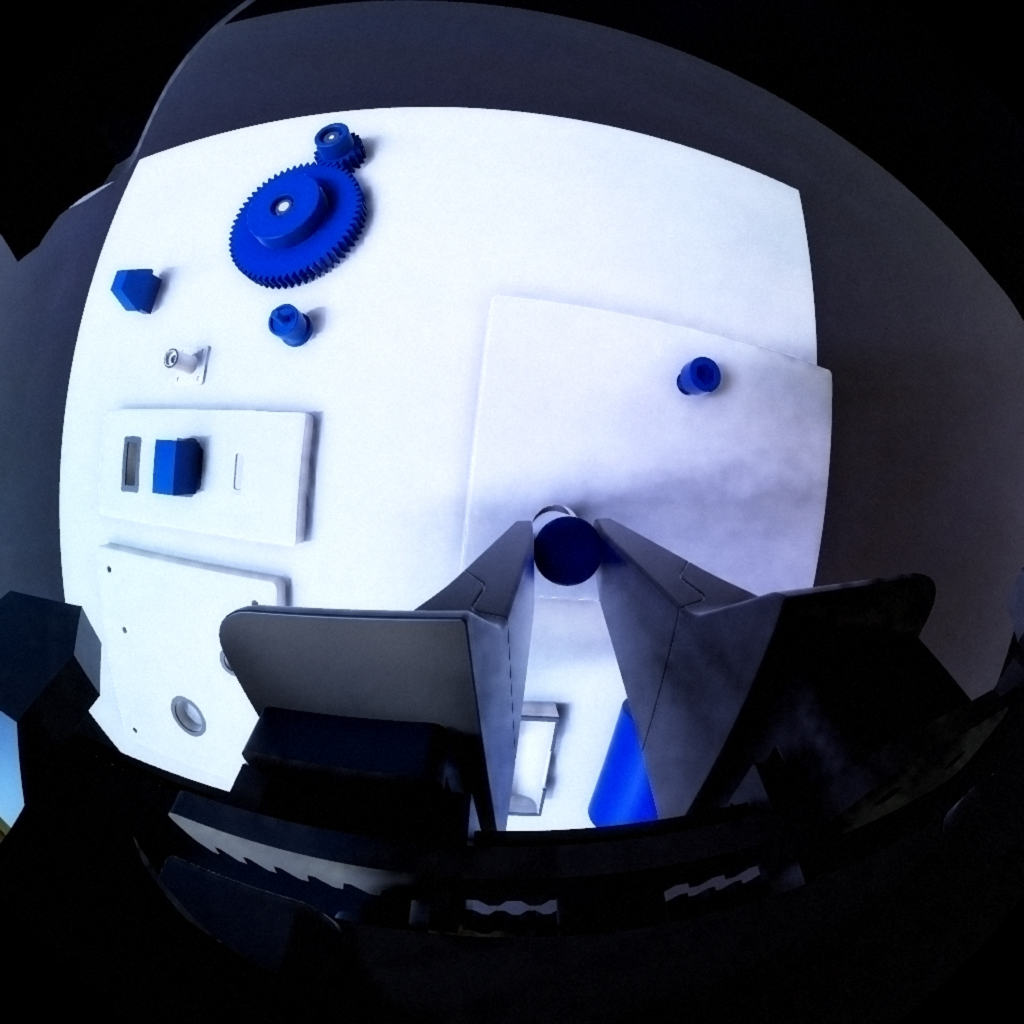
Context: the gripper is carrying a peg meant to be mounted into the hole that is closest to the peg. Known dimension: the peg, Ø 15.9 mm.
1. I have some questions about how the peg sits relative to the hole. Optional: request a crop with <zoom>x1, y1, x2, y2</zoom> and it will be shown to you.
<zoom>480, 480, 620, 620</zoom>
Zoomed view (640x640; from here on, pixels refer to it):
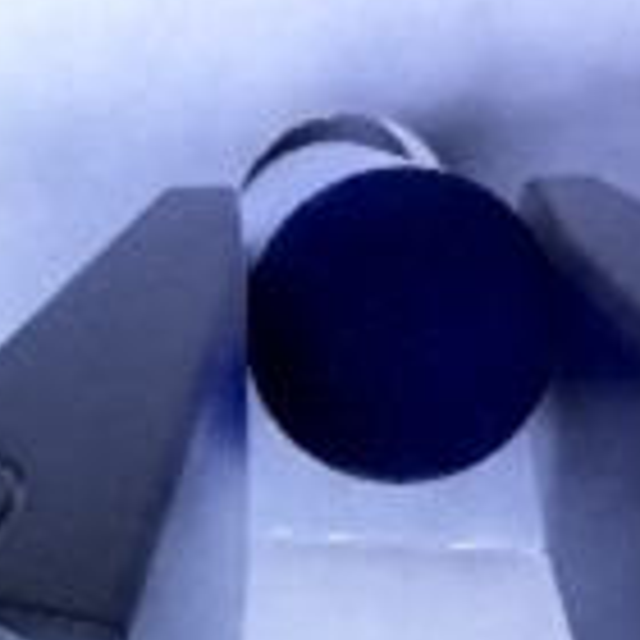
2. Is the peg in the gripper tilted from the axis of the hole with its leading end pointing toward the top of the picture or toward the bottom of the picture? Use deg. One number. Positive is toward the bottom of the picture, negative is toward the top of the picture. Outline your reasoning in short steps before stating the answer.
Leading end at (334, 250)
30 mm back along its center line: (370, 290)
If it were straight, that would be at (407, 318)
The difference has a component of 27.7 px toward the top of the picture
At about 16.81 px/mm, that's 27.7 / 16.81 = 1.6 mm
Its back end leans asin(1.6 / 30) = 3° that way, so its leading end points toward the bottom of the picture
=> 3
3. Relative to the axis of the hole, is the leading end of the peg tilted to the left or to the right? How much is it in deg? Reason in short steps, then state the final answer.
Leading end at (334, 250)
30 mm back along its center line: (370, 290)
If it were straight, that would be at (407, 318)
The difference has a component of 37.7 px to the left
At about 16.75 px/mm, that's 37.7 / 16.75 = 2.3 mm
Its back end leans asin(2.3 / 30) = 4° that way, so its leading end points to the right
=> 4° right
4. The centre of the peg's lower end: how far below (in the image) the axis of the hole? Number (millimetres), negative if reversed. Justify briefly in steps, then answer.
Leading end at (334, 250), hole at (347, 226)
Gap along the axis ≈ 3.6 mm
Pushed straight in, it lands at (327, 244)
Its miss has a component of 17.6 px toward the bottom of the picture
Scale that way ≈ 13.19 px/mm
Offset = 17.6 / 13.19 = 1.3 mm
=> 1.3
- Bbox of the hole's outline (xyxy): [236, 114, 456, 335]
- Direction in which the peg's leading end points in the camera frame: [0.02, -0.03, 1.00]
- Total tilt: 5°
